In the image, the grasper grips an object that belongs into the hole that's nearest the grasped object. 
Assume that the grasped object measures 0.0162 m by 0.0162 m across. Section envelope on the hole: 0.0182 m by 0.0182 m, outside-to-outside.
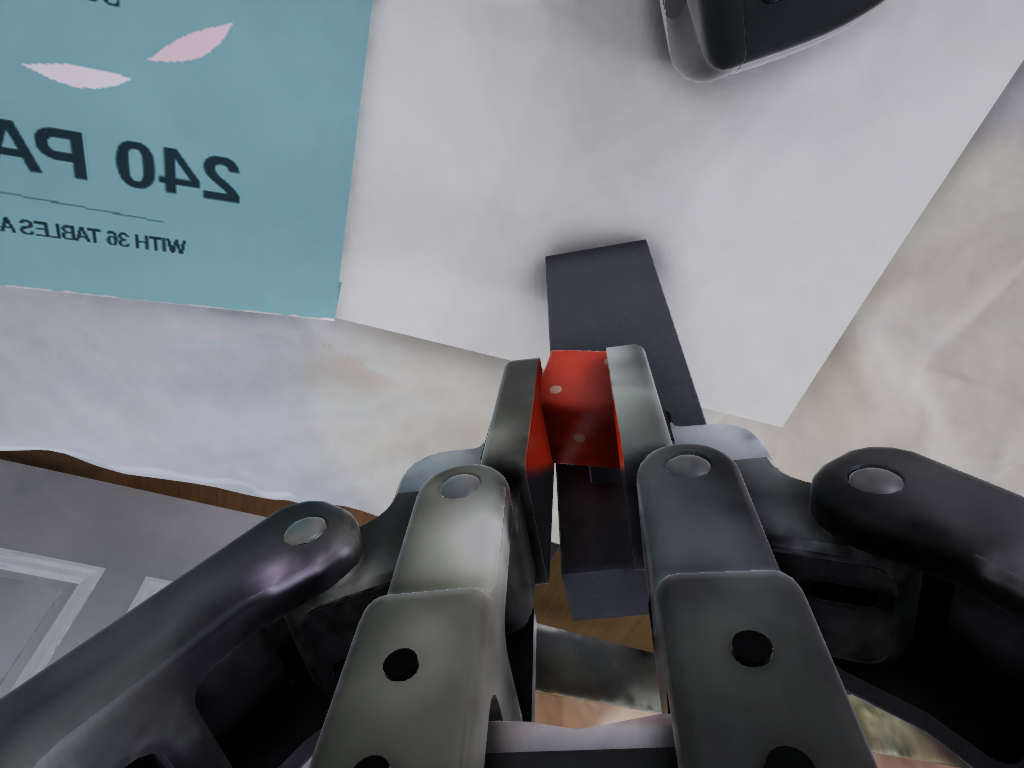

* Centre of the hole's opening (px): [631, 445]
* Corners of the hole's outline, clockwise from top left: [583, 421], [669, 409], [686, 473], [590, 485]
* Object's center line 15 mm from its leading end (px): [583, 380]
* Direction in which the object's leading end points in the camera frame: [0.17, 0.76, 0.63]
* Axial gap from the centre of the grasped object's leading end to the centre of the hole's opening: 4.2 mm
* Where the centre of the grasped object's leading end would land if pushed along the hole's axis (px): [594, 452]

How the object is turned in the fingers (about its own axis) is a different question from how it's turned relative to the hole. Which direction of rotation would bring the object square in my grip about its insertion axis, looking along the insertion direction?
Counterclockwise

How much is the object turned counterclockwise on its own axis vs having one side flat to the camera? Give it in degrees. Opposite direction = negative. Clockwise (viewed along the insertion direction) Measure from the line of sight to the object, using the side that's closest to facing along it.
-15.8

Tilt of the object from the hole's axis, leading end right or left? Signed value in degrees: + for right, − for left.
-1.2

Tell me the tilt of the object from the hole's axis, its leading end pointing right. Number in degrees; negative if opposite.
-1.2

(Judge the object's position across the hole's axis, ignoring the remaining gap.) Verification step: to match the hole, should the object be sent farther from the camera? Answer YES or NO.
YES

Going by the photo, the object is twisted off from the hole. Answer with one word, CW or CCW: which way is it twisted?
CW

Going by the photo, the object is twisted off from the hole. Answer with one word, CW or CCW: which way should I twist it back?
CCW
